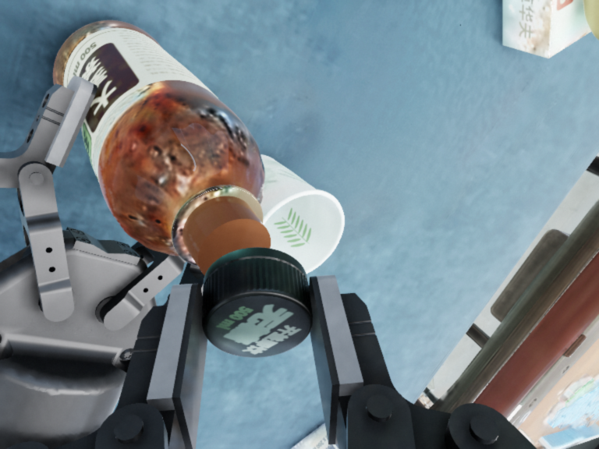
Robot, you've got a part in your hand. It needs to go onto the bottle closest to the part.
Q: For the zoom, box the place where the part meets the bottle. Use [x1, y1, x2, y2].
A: [130, 160, 330, 360]
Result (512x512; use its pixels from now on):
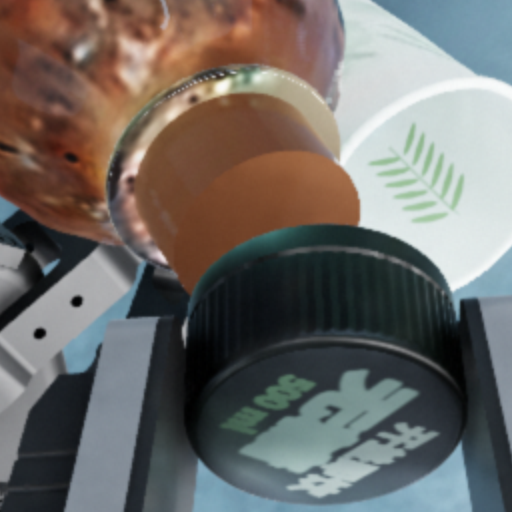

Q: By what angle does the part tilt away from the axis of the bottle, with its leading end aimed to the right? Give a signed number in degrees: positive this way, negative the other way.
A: 23

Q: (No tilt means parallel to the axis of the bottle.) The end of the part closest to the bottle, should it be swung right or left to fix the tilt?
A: It should be swung left.

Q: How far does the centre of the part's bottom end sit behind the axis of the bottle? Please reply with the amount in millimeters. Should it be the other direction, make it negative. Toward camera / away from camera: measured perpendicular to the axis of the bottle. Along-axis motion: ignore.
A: 0.3

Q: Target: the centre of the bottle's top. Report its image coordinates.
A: (270, 235)

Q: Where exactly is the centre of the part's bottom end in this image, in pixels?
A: (322, 317)

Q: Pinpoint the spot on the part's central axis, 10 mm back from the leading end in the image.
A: (324, 385)

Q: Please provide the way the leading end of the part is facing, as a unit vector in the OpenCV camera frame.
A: [-0.09, -0.66, 0.75]

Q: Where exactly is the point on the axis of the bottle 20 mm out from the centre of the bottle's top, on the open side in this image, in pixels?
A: (333, 334)

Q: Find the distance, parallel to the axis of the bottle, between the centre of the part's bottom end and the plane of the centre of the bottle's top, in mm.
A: 16.5 mm

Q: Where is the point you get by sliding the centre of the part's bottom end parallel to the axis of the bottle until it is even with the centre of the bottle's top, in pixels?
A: (271, 237)

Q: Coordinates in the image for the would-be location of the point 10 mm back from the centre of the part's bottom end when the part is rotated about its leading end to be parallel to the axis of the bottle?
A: (358, 372)
